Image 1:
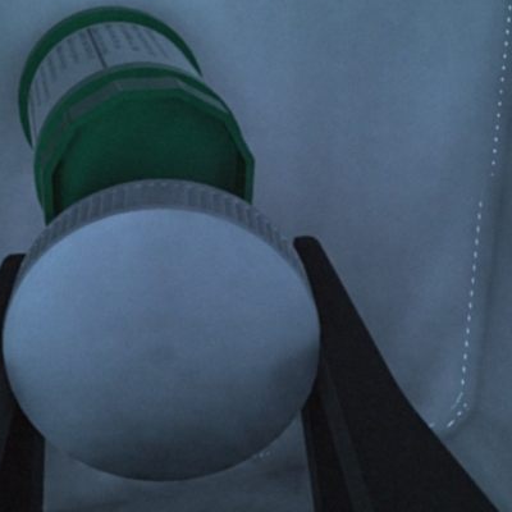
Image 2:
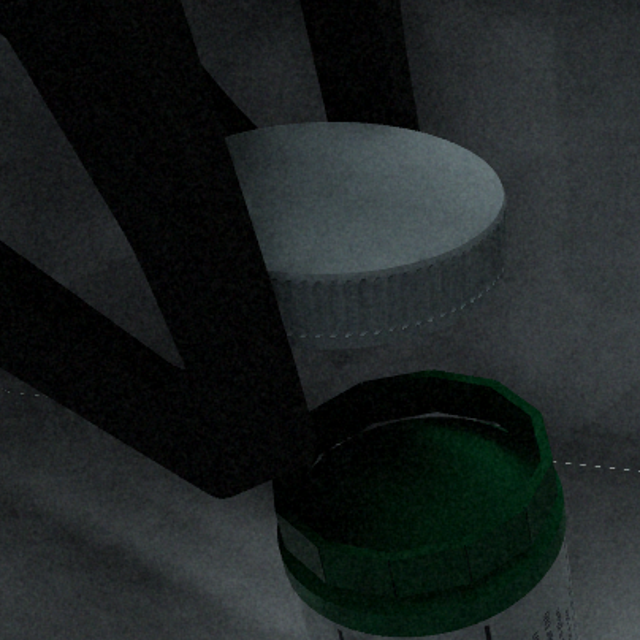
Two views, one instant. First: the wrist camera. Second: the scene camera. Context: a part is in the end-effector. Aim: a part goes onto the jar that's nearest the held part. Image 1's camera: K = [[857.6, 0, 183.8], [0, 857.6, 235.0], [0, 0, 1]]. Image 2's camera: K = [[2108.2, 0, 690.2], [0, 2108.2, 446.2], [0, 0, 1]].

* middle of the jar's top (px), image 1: (151, 192)
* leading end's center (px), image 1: (162, 320)
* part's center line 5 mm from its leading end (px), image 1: (162, 339)
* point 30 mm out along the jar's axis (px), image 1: (190, 284)
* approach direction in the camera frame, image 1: [-0.20, -0.44, 0.87]
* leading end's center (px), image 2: (332, 262)
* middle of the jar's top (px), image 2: (411, 460)
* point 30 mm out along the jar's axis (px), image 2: (372, 266)
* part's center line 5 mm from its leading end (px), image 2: (330, 224)
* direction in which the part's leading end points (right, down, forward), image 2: [-0.05, 0.84, 0.53]
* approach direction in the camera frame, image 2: [0.06, 0.75, 0.66]
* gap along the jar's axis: 27.1 mm
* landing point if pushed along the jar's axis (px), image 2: (369, 435)
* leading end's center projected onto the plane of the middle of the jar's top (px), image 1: (132, 233)
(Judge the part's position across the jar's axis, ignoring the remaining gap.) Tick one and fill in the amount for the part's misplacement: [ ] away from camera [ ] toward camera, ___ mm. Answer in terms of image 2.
Away from camera, 6.3 mm
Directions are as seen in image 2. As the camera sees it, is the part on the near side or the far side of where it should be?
the far side
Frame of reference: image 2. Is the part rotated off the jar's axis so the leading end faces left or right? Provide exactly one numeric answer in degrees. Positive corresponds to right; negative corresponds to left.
-8
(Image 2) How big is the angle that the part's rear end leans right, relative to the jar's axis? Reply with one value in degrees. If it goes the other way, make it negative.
8
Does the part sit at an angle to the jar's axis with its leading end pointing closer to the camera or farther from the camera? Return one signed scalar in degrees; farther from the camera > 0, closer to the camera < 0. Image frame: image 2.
-8
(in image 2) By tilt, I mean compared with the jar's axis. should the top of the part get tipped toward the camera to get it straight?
yes
